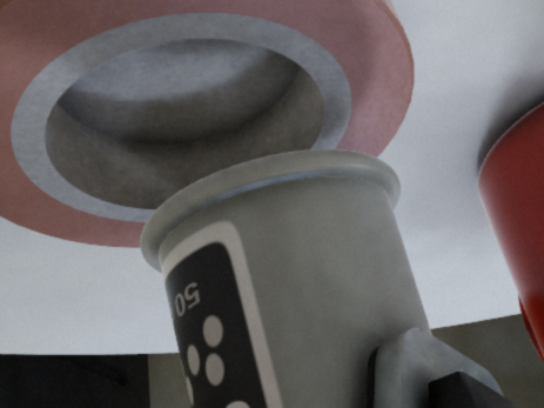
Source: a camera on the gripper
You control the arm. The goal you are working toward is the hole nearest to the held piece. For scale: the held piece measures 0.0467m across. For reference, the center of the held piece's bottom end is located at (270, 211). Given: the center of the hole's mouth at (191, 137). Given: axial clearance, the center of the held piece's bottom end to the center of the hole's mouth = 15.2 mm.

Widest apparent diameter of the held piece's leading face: 262 px
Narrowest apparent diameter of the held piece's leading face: 103 px
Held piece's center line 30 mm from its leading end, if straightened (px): (308, 375)
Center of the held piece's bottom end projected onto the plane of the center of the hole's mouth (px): (254, 143)

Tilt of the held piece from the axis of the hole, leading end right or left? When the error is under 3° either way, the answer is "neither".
neither

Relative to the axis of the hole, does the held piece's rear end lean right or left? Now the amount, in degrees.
Right, 2°

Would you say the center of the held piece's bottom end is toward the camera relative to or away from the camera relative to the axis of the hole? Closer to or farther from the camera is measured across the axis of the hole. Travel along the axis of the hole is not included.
Away

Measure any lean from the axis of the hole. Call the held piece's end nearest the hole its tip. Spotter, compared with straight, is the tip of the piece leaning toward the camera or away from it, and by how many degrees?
Toward the camera, 6°
